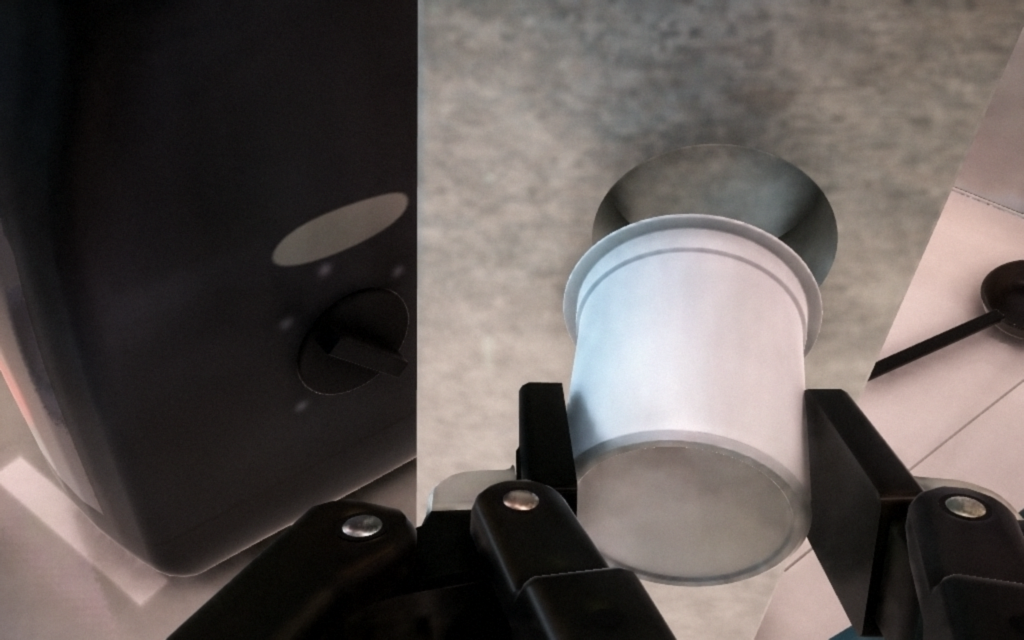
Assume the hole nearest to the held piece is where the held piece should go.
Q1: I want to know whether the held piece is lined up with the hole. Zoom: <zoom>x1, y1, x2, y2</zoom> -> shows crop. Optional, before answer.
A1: <zoom>434, 10, 1024, 600</zoom>
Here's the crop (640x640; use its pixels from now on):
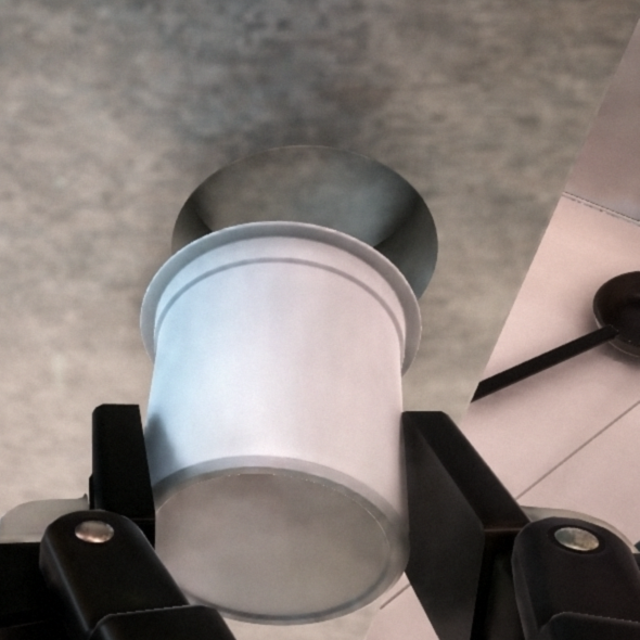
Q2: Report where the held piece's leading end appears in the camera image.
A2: (277, 326)
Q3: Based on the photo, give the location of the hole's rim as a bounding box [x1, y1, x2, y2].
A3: [171, 145, 437, 348]
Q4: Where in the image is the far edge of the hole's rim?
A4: (298, 349)
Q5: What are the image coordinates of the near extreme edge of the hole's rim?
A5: (306, 144)
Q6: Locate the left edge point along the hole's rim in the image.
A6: (171, 252)
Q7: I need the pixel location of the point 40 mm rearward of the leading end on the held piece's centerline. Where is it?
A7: (268, 517)
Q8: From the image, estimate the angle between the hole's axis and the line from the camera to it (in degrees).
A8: 39.1°
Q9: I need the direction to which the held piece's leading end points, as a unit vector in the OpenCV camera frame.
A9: [0.15, -0.68, 0.71]
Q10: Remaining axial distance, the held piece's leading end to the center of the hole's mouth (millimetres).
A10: 19.4 mm
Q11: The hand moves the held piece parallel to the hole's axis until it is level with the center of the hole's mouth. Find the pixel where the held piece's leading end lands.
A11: (280, 252)
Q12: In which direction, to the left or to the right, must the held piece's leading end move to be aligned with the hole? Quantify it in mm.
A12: Right, 3.6 mm
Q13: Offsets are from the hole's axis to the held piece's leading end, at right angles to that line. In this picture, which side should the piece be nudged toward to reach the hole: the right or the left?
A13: It should be nudged toward the right.
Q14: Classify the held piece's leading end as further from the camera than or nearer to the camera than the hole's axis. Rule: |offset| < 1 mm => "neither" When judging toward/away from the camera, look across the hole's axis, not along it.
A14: neither
